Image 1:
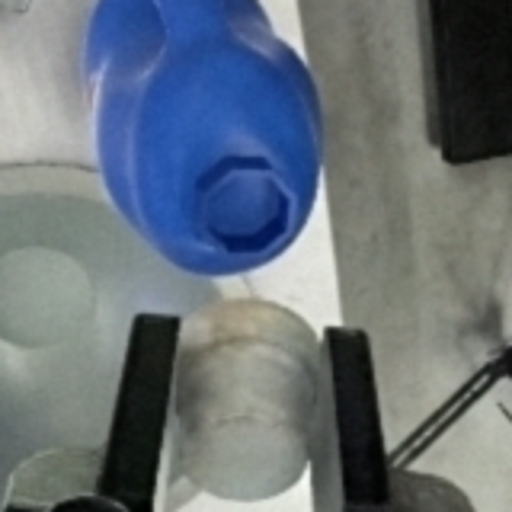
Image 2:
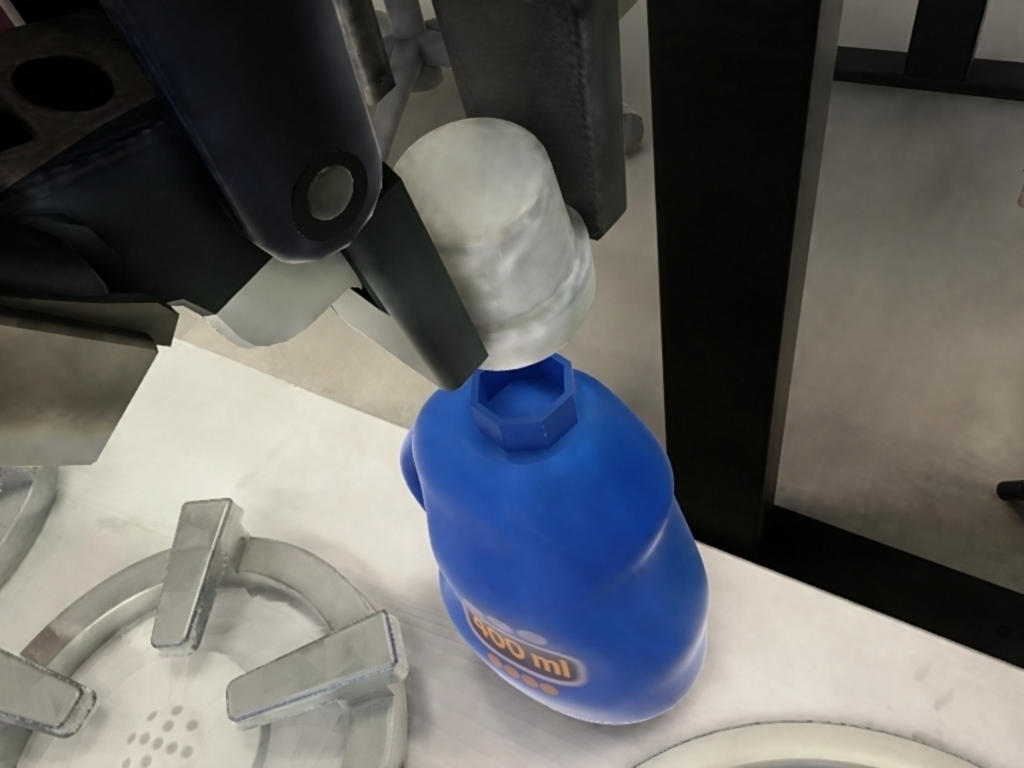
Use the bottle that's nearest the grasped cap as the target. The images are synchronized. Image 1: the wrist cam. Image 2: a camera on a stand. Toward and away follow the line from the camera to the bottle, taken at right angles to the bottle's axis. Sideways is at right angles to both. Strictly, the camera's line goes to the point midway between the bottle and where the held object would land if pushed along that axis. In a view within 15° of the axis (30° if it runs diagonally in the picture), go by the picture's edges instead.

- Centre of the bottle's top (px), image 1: (248, 215)
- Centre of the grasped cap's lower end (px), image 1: (246, 355)
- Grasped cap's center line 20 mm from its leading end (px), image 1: (243, 444)
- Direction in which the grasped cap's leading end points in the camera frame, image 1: [0.07, -0.70, 0.71]
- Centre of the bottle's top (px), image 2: (521, 382)
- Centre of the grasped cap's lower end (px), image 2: (506, 291)
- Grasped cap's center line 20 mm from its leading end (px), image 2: (471, 199)
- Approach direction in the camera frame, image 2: [0.17, 0.64, 0.75]
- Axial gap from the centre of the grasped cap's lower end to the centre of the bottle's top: 33 mm
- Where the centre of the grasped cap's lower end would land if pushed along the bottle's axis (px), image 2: (540, 433)
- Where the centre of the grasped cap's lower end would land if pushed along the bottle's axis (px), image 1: (213, 266)

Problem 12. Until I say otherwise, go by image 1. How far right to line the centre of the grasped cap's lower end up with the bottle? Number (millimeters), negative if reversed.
10

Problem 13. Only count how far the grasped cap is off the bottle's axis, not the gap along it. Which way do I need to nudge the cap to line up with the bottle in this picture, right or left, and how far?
Right, 10 mm

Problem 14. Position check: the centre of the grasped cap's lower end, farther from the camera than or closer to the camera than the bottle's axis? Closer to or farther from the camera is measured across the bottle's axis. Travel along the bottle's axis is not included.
Farther

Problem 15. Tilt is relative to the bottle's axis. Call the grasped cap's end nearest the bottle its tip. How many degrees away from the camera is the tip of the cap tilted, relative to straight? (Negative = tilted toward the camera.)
-3°

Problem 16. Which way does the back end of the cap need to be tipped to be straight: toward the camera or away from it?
The back end needs to be tipped toward the camera.

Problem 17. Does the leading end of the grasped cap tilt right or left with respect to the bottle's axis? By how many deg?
Right, 14°

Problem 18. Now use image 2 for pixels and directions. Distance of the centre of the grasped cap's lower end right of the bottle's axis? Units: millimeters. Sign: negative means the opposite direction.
1
